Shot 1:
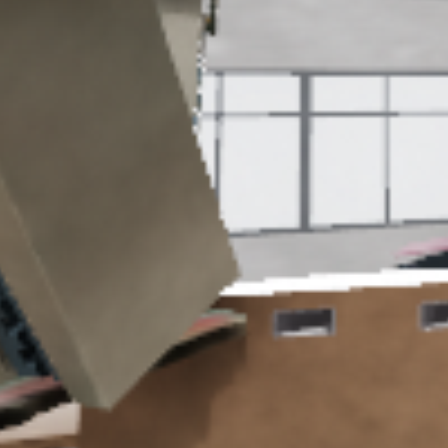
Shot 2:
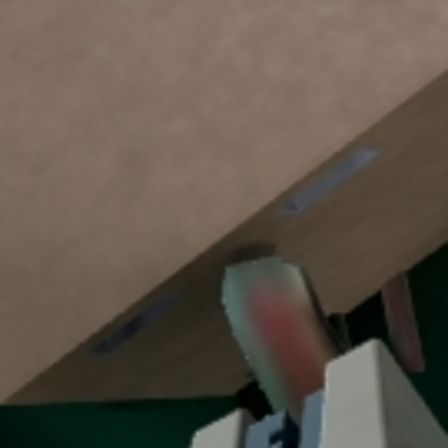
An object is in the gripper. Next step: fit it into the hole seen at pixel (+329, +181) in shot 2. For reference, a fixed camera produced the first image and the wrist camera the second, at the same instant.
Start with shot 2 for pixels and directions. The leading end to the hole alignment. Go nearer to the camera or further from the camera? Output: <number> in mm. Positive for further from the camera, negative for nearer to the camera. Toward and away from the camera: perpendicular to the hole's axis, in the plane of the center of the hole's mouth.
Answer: -2.8
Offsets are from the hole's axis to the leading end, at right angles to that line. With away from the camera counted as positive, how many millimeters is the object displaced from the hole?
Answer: 2.8 mm
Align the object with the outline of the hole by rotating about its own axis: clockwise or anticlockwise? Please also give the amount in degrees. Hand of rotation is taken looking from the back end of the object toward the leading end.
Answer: anticlockwise, 10°
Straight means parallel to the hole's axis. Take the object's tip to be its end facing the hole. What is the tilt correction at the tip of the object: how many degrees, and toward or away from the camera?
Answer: 8° away from the camera
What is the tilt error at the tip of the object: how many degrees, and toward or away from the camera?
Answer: 8° toward the camera
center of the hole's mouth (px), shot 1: (303, 322)
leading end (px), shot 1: (236, 318)
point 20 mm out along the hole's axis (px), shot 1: (199, 343)
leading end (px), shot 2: (244, 258)
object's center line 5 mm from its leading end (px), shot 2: (276, 316)
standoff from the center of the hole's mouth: 1.3 mm
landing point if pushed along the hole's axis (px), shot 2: (236, 243)
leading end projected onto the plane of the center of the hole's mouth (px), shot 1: (242, 317)
